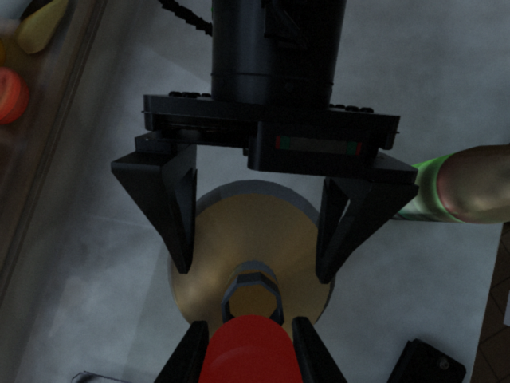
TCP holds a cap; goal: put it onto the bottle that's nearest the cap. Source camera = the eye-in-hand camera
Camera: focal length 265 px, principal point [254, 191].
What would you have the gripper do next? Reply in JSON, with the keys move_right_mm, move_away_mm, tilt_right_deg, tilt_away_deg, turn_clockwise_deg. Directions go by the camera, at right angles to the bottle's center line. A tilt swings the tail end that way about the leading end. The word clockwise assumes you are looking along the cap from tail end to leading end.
{"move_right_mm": 0.9, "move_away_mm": -11.0, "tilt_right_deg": 0, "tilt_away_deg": -5, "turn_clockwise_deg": 0}
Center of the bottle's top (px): [252, 313]
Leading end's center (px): [250, 356]
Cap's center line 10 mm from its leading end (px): [250, 375]
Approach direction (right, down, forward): [-0.01, 0.08, 1.00]
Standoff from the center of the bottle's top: 10.8 mm
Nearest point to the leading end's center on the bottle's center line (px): [252, 324]
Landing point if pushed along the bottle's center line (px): [250, 341]
